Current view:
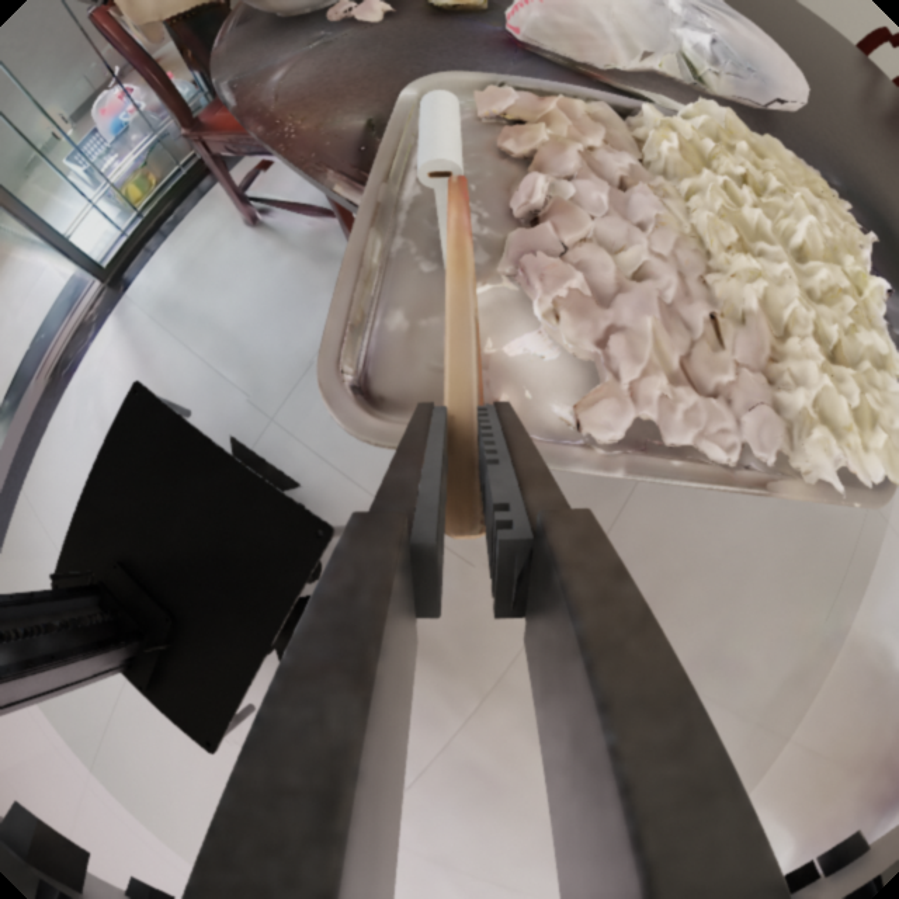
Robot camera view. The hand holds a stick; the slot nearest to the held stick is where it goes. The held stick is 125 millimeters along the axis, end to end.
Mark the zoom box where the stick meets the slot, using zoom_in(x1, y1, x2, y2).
zoom_in(370, 130, 520, 280)
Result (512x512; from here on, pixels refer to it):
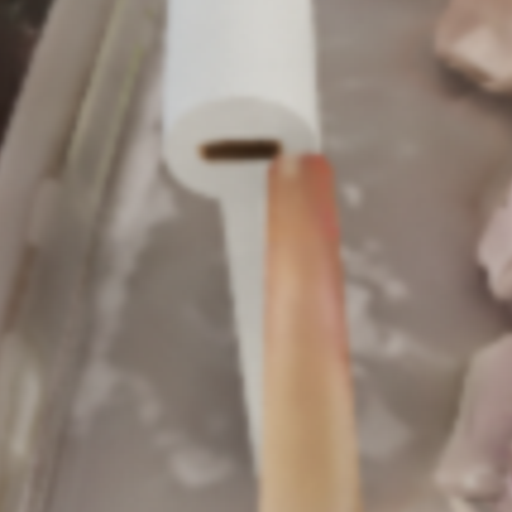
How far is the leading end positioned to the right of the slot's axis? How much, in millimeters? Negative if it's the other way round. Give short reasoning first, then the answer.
Leading end at (299,160), slot at (240,150)
Gap along the axis ≈ 1.8 mm
Pushed straight in, it lands at (299,148)
Its miss has a component of 58.8 px to the right
Scale that way ≈ 9.4 px/mm
Offset = 58.8 / 9.4 = 6.3 mm
Answer: 6.3
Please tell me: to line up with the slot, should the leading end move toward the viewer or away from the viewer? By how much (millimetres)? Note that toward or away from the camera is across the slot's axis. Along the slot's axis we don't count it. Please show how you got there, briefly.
Leading end at (299,160), slot at (240,150)
Gap along the axis ≈ 1.8 mm
Pushed straight in, it lands at (299,148)
Its miss has a component of 0.6 px toward the viewer
Scale that way ≈ 6.39 px/mm
Offset = 0.6 / 6.39 = 0.1 mm
Answer: Away, 0.1 mm
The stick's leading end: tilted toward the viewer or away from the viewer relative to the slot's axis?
Away
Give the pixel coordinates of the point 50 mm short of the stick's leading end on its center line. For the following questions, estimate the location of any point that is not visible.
(309,467)
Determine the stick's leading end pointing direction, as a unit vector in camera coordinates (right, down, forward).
[0.00, -0.93, 0.38]
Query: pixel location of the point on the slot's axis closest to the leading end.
(240,162)
